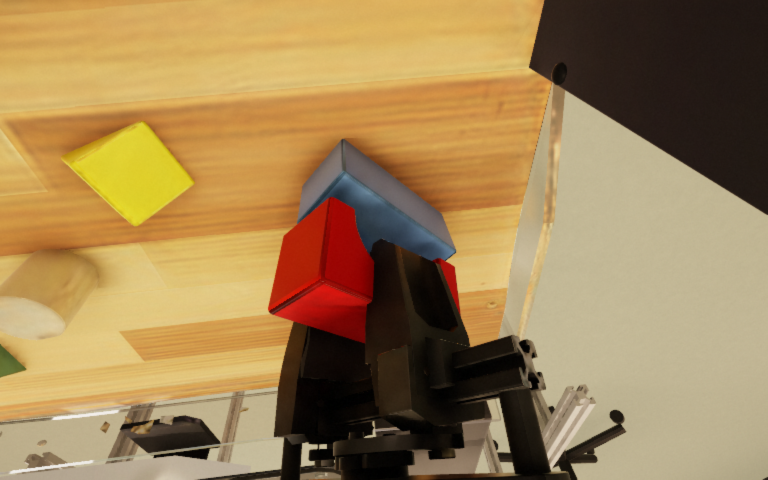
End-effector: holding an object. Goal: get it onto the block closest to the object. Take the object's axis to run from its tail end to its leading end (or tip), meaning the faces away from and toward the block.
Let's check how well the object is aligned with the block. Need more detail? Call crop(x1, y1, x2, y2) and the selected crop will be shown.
crop(170, 100, 480, 410)
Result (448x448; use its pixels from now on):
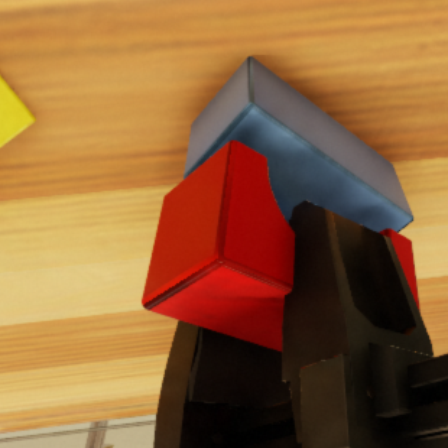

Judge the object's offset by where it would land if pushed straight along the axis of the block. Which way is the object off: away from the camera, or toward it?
toward

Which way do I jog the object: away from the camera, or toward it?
away

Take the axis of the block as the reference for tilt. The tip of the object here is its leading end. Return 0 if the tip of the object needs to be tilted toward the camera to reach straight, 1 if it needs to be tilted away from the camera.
1

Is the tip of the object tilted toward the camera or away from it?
toward

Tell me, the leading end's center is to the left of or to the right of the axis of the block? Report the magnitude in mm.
Left, 3.6 mm

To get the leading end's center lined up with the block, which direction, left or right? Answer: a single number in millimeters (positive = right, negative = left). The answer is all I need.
+3.6

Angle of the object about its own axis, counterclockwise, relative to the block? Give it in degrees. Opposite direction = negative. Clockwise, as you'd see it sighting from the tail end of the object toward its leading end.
0
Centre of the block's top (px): (306, 201)
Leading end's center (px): (295, 220)
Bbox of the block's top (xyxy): [180, 101, 417, 276]
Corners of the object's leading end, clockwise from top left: (162, 196), (232, 137), (413, 241), (337, 276)
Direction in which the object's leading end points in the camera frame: [0.01, -0.81, 0.58]
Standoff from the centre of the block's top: 8.4 mm
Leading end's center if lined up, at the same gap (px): (309, 222)
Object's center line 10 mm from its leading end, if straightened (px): (298, 247)
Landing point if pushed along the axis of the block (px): (292, 199)
